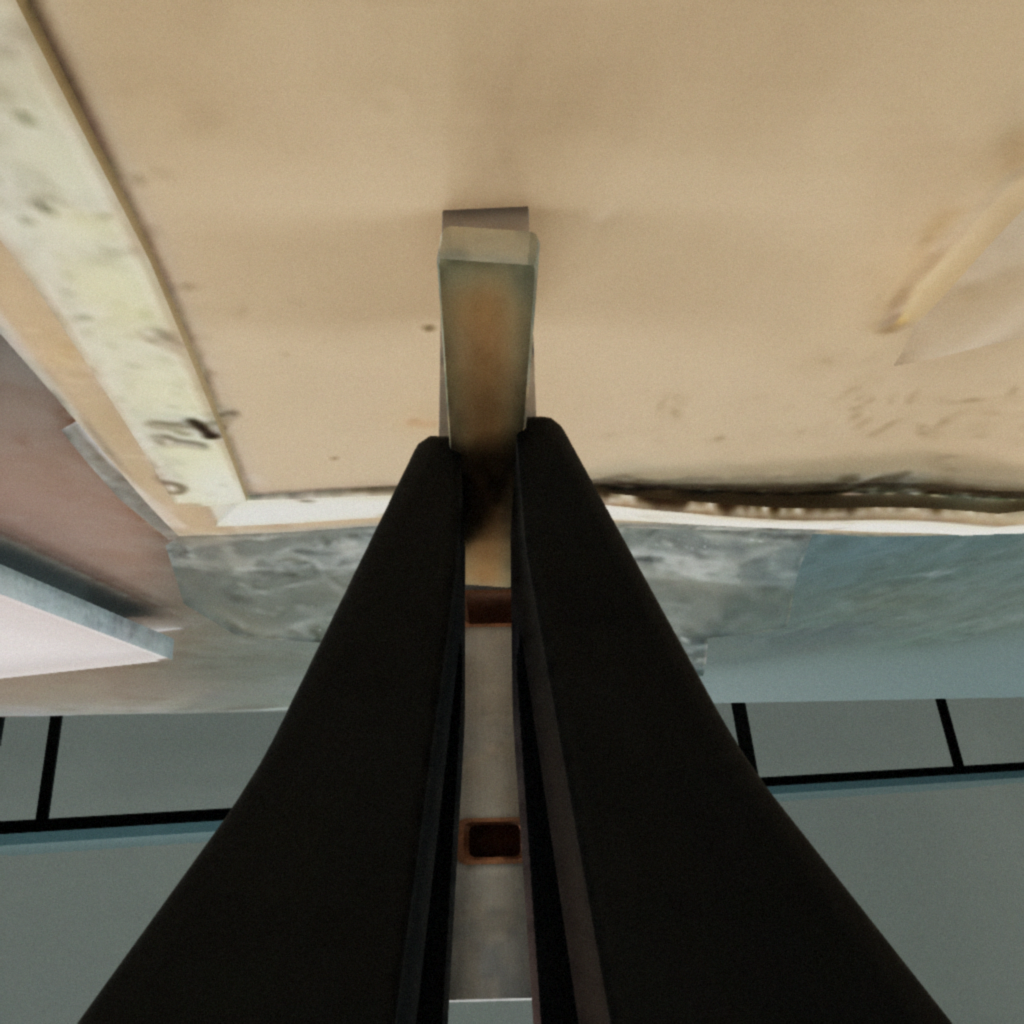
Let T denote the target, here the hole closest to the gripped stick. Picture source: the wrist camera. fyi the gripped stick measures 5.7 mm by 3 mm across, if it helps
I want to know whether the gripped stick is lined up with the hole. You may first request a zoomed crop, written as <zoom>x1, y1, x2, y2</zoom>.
<zoom>360, 350, 650, 640</zoom>
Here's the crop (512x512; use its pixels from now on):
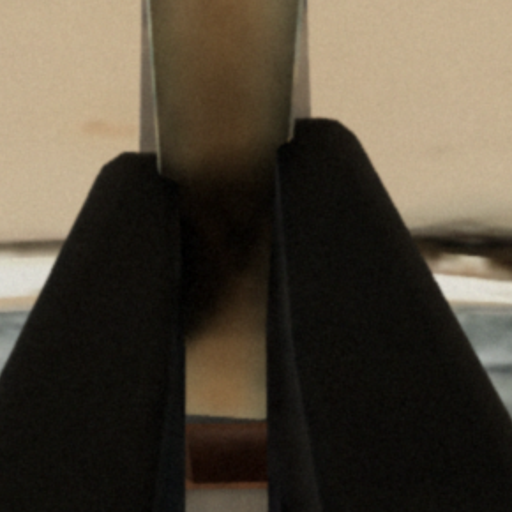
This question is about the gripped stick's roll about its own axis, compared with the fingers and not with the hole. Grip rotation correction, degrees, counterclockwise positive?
+5°
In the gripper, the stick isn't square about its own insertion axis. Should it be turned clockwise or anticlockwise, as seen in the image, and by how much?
anticlockwise, 5°
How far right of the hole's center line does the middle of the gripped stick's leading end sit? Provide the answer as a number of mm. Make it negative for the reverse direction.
-0.3
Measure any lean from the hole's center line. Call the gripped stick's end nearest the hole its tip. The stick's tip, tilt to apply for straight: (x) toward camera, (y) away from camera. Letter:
y
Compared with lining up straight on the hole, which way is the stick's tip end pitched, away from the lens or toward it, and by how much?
Toward the lens, 7°
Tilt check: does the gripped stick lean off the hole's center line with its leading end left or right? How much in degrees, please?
Left, 1 degree
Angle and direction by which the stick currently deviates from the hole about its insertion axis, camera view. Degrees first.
5° clockwise
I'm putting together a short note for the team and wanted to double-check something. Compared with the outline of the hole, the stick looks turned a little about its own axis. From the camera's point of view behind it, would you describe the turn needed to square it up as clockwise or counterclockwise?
Counterclockwise
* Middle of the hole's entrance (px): (231, 455)
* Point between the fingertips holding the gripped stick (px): (224, 222)
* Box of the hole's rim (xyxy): [183, 428, 280, 483]
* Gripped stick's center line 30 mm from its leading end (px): (226, 80)
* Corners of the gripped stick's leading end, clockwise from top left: (178, 370), (274, 377), (271, 424), (173, 417)
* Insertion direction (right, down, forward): [-0.01, 0.38, 0.92]
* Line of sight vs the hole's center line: 16 degrees
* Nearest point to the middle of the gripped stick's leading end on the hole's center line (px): (229, 400)
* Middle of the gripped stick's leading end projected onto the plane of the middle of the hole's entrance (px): (227, 452)
